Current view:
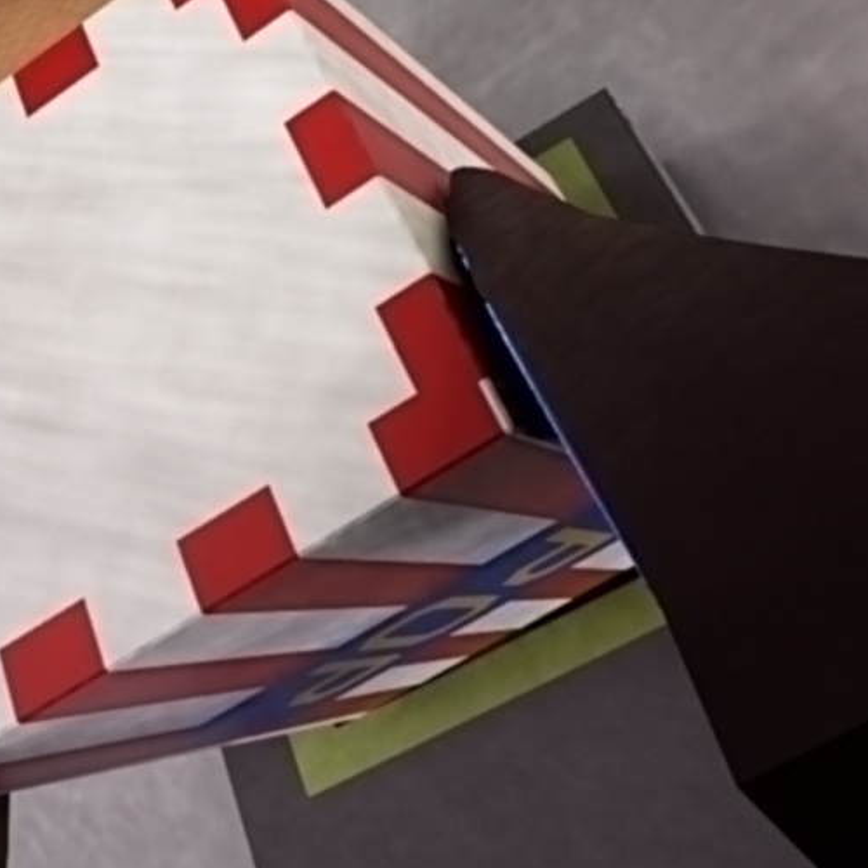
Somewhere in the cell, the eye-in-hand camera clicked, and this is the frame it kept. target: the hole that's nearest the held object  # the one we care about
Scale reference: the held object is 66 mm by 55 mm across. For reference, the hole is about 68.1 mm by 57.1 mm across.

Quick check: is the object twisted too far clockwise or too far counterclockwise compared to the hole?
counterclockwise
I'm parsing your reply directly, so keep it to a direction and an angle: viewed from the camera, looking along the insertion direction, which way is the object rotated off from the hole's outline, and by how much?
counterclockwise 2.1°
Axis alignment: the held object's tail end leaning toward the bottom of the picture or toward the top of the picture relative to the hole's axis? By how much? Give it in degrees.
Down, 1.2°
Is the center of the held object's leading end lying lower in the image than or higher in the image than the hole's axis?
Higher
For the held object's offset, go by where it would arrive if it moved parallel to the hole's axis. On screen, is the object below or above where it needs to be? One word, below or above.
above
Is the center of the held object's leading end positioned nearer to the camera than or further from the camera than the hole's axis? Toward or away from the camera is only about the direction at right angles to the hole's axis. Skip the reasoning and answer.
Nearer
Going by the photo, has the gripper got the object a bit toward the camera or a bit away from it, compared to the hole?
A bit toward the camera, 3.9 mm.
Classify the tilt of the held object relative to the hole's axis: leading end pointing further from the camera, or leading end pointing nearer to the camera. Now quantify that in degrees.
Further, 1.5°
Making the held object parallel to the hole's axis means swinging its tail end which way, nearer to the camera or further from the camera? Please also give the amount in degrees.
Further, 1.5°
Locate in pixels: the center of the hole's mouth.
(445, 450)
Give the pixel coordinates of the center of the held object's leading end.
(457, 434)
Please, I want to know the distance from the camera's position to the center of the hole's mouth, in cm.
20.0 cm
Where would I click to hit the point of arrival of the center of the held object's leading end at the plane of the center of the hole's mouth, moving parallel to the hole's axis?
(472, 439)
